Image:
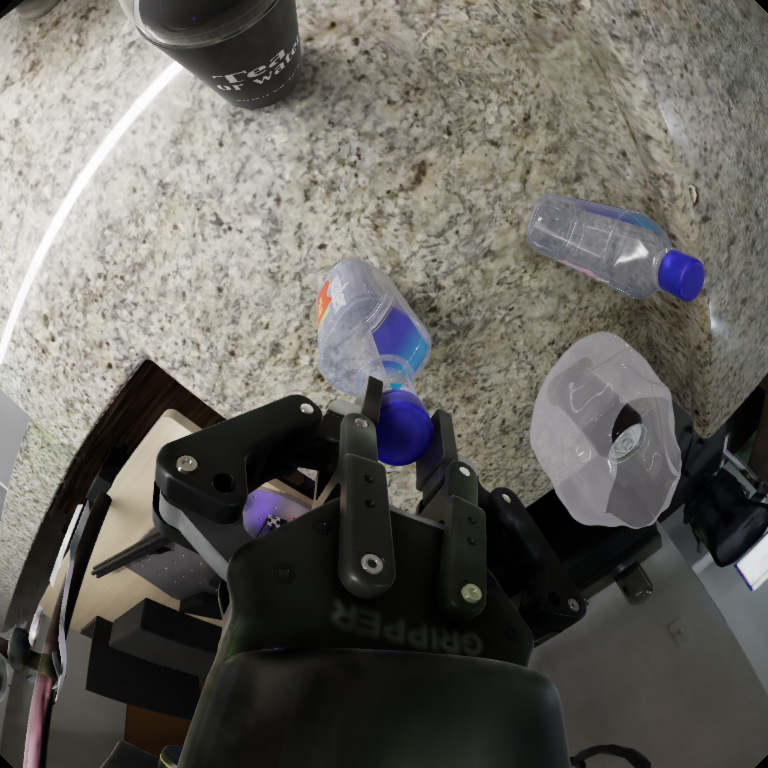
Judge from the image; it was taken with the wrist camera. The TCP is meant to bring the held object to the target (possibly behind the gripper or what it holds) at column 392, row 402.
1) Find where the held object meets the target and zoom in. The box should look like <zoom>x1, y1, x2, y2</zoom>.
<zoom>320, 340, 460, 480</zoom>
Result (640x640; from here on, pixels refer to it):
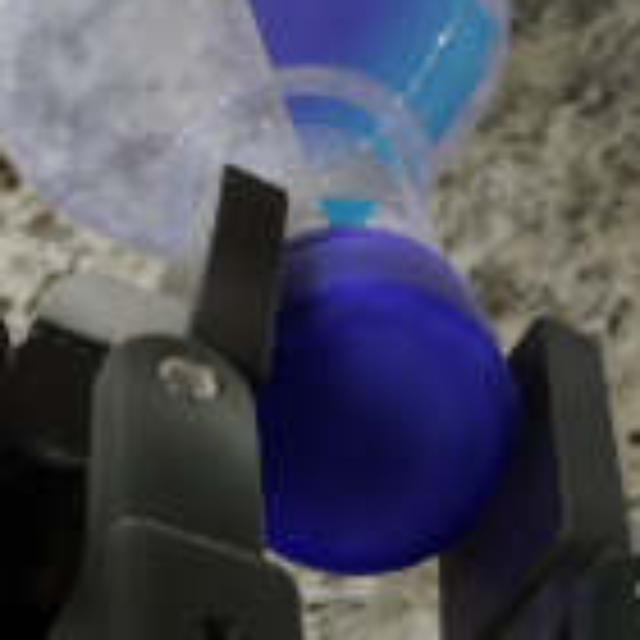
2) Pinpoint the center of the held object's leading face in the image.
[345, 366]
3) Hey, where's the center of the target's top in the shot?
[329, 283]
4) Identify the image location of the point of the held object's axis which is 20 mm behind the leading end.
[363, 437]
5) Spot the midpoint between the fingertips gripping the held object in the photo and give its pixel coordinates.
[371, 326]
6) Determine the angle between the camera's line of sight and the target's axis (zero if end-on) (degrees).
36 deg
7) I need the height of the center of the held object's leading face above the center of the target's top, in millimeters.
11 mm
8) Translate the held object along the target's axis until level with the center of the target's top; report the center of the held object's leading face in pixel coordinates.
[326, 308]
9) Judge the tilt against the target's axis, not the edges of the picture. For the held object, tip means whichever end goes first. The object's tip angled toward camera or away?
away
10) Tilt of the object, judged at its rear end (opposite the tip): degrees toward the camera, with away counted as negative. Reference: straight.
19°
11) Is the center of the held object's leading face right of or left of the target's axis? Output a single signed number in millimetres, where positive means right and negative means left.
-1
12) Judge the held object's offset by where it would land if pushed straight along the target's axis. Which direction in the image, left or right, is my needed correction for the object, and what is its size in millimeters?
Right, 1 mm
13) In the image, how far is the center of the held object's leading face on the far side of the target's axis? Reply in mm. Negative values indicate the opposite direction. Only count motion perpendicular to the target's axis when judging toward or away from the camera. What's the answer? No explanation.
3
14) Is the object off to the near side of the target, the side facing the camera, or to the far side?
far
